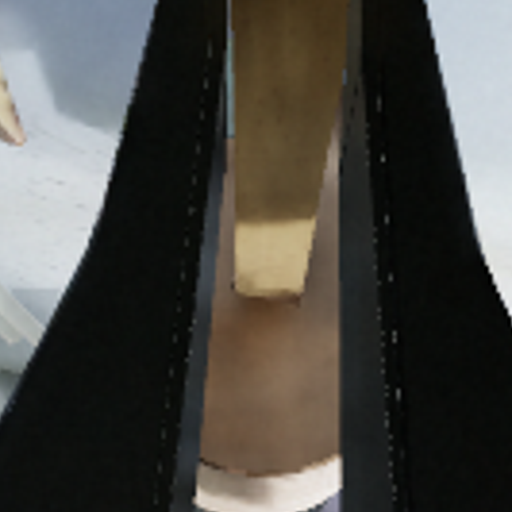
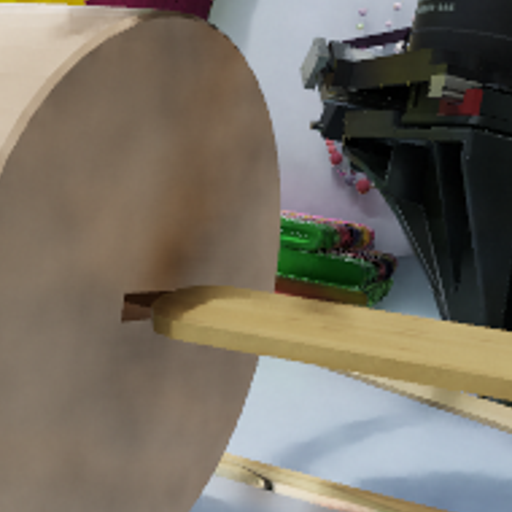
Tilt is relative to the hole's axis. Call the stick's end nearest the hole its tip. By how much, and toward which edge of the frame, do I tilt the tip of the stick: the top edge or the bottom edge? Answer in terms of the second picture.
3° toward the top edge
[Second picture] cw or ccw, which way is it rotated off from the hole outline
ccw
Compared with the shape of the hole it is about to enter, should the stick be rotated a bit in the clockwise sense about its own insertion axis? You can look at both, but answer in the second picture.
Yes
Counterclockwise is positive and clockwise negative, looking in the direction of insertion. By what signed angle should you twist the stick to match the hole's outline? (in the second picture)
-15°
